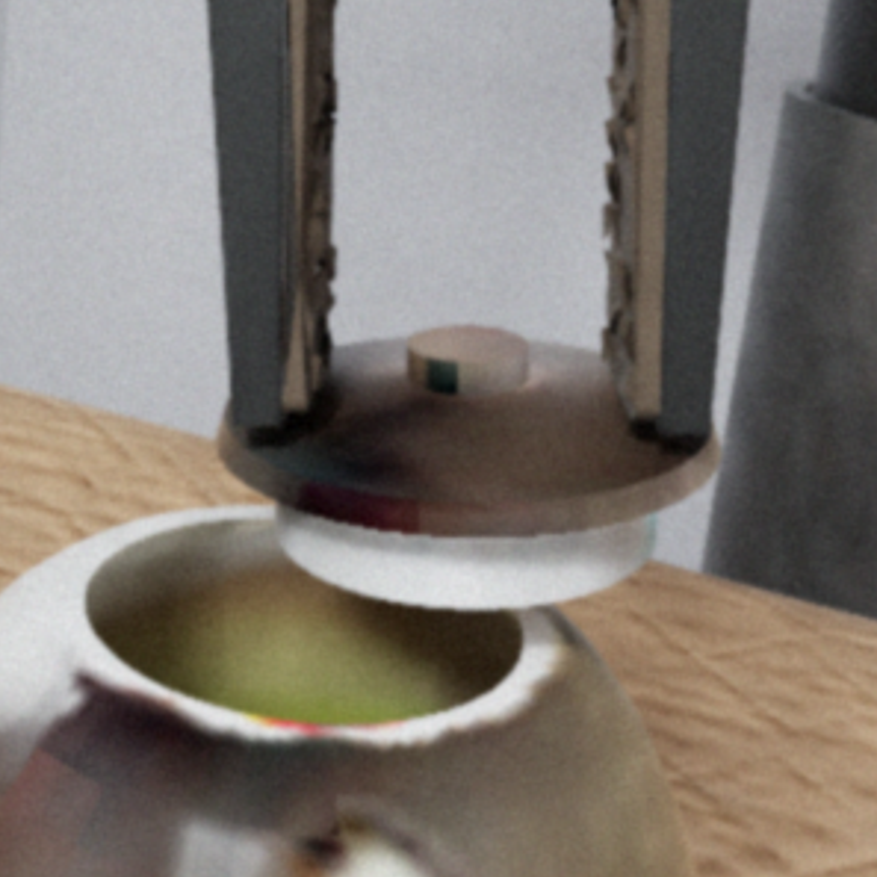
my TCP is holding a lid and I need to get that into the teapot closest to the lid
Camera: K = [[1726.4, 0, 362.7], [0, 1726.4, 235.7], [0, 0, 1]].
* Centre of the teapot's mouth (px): [305, 609]
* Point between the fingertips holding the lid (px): [467, 388]
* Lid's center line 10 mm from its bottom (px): [466, 421]
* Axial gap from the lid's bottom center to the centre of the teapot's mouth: 7.3 mm
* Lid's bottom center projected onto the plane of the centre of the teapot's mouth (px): [454, 594]
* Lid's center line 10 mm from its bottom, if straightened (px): [478, 422]
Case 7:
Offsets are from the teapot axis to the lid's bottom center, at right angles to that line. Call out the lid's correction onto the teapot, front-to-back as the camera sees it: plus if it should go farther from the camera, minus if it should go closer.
-7.1 mm
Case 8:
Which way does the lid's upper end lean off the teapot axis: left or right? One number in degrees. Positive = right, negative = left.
-6.3
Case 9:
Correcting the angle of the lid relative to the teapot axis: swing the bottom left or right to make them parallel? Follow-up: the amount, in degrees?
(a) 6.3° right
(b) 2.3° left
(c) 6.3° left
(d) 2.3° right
c
